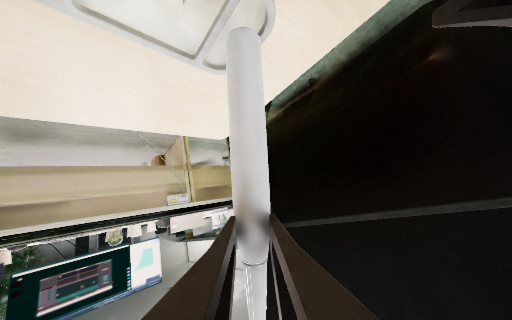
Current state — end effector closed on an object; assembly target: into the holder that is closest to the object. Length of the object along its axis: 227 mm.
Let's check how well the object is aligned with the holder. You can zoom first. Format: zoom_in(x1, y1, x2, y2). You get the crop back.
zoom_in(140, 0, 320, 180)
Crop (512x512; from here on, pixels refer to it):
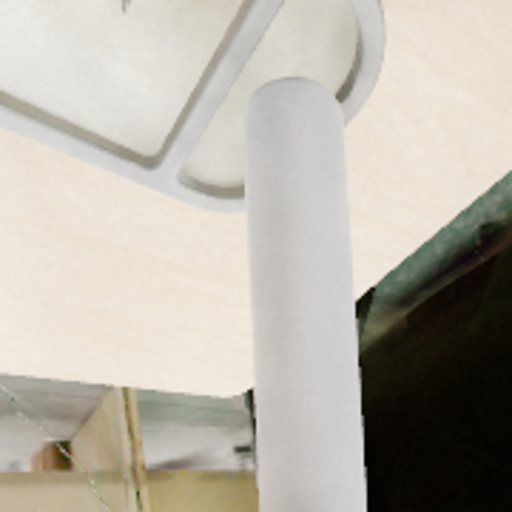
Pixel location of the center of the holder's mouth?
(273, 118)
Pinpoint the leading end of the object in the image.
(292, 115)
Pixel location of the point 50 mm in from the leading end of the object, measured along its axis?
(303, 311)
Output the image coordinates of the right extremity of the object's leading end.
(341, 108)
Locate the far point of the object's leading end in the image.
(302, 149)
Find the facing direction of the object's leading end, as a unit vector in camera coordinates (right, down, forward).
[-0.06, -0.99, 0.09]
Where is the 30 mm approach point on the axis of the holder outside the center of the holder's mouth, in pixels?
(296, 205)
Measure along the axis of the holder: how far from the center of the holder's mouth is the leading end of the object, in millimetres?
15 mm
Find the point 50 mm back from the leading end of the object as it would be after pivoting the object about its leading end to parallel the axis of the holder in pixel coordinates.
(339, 286)
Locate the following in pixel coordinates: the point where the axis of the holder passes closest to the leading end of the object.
(284, 160)
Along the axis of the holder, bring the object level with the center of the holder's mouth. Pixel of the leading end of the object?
(281, 71)
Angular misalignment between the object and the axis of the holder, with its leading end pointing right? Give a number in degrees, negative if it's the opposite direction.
11
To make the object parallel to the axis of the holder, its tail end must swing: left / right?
right
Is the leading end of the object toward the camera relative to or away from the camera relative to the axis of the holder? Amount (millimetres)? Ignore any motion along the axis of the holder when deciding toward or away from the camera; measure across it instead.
toward, 12 mm
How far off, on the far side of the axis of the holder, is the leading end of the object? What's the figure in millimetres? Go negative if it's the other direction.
-12
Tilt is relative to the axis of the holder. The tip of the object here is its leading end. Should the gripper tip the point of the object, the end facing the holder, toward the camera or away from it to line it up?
Away from it
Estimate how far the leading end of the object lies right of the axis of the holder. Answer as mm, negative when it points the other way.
5
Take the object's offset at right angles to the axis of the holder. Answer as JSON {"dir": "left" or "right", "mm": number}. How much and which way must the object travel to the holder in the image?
{"dir": "left", "mm": 5}
